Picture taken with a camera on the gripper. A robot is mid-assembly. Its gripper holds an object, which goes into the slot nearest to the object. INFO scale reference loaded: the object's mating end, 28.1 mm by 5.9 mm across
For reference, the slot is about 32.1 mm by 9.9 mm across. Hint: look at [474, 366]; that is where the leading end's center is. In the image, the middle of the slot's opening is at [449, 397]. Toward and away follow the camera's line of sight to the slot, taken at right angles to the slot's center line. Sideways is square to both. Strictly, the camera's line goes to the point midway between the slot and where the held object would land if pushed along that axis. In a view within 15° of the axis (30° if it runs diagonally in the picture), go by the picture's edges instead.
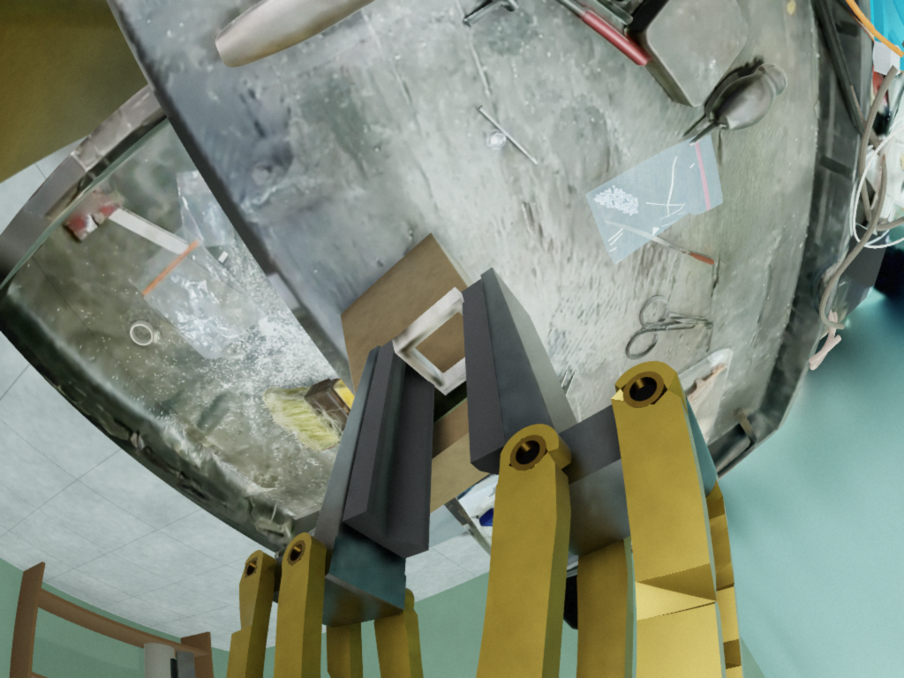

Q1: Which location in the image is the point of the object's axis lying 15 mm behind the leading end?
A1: [447, 344]

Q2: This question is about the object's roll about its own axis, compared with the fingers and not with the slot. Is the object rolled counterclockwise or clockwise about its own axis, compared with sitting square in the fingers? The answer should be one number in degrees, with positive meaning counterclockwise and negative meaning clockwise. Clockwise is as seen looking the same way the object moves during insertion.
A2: 6

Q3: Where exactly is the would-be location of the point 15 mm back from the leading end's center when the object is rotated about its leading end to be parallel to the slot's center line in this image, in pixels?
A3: [448, 343]

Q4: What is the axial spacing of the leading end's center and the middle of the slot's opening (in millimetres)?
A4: 0.5

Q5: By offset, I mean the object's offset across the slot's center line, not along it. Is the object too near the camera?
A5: Yes

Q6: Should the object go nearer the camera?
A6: No

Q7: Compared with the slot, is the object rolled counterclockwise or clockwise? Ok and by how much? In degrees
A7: 4° clockwise

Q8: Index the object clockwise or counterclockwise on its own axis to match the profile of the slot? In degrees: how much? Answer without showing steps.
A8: 4° counterclockwise

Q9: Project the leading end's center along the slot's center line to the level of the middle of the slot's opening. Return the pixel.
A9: [475, 366]

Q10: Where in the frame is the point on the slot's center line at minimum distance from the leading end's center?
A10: [448, 396]

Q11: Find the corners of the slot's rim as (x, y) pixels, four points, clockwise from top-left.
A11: [411, 414], [480, 359], [491, 378], [418, 434]

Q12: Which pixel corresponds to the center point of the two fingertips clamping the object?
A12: [447, 337]

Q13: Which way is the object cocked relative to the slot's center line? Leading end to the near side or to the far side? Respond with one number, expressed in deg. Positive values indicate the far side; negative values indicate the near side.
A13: -1

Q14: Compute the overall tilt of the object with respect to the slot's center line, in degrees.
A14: 1
